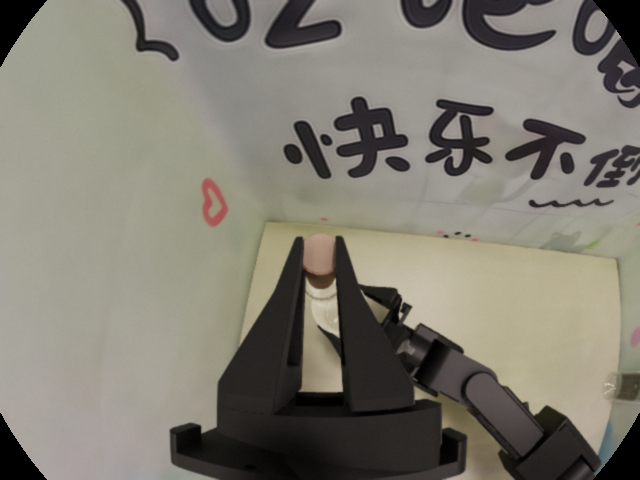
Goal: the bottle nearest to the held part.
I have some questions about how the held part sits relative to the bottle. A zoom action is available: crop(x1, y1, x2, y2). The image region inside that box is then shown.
crop(260, 230, 360, 330)
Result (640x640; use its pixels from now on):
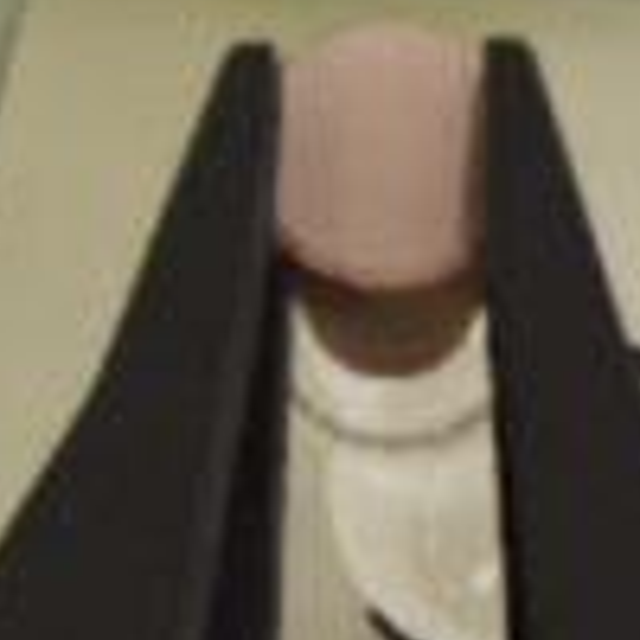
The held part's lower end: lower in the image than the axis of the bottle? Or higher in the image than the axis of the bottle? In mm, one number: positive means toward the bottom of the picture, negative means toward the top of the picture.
0
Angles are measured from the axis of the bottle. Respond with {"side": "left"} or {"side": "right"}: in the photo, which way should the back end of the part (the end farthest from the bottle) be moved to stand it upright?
{"side": "left"}
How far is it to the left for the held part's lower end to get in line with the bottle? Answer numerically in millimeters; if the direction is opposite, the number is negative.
0
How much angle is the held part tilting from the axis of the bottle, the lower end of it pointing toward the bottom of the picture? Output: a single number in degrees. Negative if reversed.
9
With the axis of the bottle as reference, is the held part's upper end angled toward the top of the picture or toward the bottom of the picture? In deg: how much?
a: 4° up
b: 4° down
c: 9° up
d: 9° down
c
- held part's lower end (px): (390, 298)
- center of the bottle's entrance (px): (396, 307)
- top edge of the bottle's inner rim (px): (396, 197)
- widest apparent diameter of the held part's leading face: 178 px
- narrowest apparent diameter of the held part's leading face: 165 px
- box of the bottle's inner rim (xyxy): [284, 198, 510, 420]
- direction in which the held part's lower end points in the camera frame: [0.01, 0.49, 0.87]
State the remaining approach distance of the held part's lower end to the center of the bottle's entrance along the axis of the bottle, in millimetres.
Can't tell exactly when looking along the axis: about 0 to 5 mm. A look from the side would settle it.
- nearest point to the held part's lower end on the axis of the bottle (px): (392, 301)
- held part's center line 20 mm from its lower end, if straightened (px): (358, 248)
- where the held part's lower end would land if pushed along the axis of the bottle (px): (394, 304)
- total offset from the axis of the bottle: 0 mm
